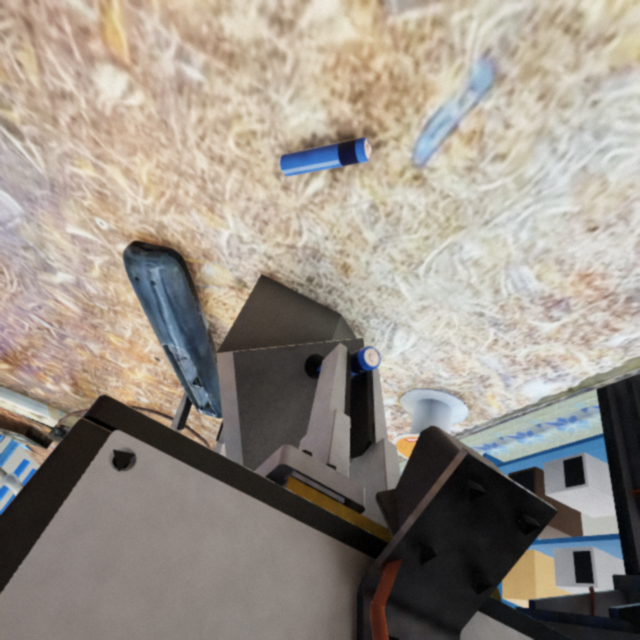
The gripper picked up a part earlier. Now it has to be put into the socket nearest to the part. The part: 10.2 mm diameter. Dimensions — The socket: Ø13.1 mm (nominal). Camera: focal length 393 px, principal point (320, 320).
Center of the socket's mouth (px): (316, 366)
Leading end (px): (324, 374)
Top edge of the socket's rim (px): (316, 354)
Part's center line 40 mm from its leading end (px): (369, 358)
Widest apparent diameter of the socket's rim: 25 px
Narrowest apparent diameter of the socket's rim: 22 px
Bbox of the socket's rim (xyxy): [304, 354, 327, 379]
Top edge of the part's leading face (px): (324, 364)
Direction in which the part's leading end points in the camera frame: [-0.48, 0.29, 0.83]
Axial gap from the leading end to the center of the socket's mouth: 4.1 mm
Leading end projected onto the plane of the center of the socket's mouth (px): (321, 374)
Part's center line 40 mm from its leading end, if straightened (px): (367, 377)

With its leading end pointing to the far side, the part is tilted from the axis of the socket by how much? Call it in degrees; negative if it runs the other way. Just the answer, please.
-2.3

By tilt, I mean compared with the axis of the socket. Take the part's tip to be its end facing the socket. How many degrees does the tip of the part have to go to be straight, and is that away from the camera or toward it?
2.3°, away from the camera

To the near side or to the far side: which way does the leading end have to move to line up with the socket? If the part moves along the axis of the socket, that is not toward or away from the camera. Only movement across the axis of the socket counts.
Near side

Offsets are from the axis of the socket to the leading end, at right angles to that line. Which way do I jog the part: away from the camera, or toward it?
toward

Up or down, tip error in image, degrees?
Down 11.8°

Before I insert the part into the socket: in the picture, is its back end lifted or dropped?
Lifted
